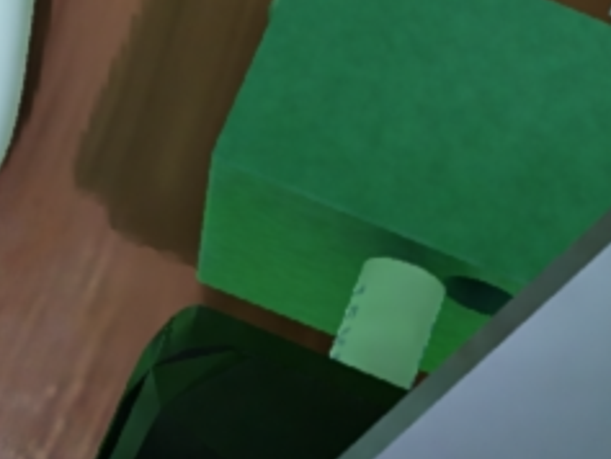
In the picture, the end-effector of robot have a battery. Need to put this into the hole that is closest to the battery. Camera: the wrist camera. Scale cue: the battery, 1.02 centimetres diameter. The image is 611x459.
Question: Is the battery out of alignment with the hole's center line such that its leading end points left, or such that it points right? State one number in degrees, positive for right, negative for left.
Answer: -0.7
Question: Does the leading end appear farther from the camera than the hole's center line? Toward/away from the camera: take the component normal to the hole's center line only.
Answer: no
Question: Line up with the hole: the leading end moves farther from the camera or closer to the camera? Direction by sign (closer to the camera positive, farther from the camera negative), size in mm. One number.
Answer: -5.3
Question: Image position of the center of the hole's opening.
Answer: (481,297)
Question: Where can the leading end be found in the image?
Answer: (405,274)
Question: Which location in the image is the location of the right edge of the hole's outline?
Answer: (523,313)
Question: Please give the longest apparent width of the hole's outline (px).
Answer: 89
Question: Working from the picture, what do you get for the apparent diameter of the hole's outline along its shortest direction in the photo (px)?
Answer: 31
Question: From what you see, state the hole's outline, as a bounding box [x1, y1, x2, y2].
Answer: [439, 275, 523, 318]
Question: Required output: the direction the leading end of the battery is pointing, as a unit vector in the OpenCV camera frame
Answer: [0.33, -0.89, 0.31]
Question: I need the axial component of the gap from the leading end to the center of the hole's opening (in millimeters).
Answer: 2.7
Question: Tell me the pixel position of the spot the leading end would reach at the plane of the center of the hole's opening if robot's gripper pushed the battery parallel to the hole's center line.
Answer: (413,255)
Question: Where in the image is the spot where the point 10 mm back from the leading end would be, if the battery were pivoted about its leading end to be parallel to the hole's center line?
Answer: (377,349)
